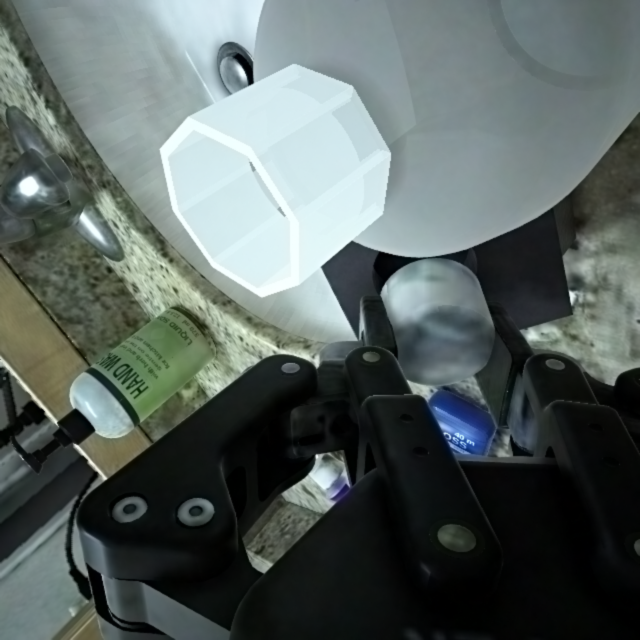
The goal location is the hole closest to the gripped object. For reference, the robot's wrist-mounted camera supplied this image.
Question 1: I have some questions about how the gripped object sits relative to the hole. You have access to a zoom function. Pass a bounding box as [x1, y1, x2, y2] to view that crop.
[330, 190, 550, 410]
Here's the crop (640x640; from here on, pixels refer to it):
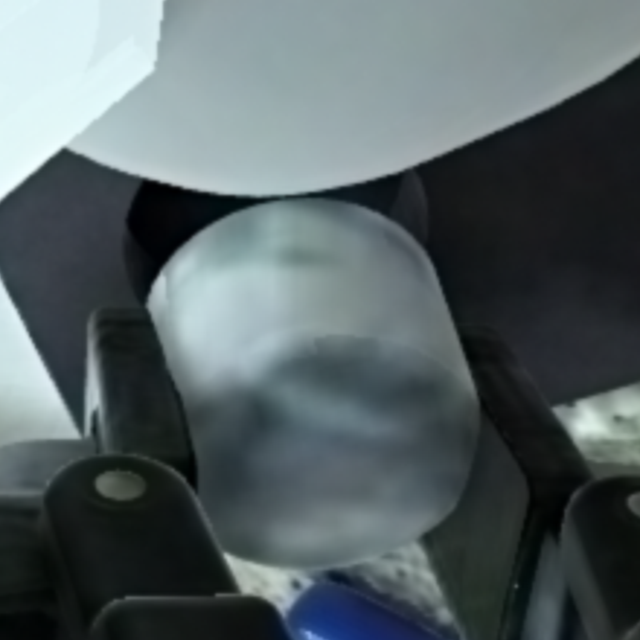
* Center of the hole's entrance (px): x=274, y=240
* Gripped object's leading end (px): x=290, y=321
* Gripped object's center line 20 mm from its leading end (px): x=318, y=450
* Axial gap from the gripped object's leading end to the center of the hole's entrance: 12.5 mm
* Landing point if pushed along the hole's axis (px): x=275, y=254
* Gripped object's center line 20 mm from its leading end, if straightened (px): x=318, y=447
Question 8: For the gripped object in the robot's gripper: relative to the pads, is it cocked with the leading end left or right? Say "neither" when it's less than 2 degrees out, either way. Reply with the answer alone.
neither
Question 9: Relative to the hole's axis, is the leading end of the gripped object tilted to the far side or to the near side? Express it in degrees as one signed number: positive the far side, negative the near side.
-1
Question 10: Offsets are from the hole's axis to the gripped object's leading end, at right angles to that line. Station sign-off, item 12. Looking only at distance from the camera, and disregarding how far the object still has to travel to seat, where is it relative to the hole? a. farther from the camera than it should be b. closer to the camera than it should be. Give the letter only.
a
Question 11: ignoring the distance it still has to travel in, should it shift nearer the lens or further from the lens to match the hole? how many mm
nearer the lens, 1.9 mm
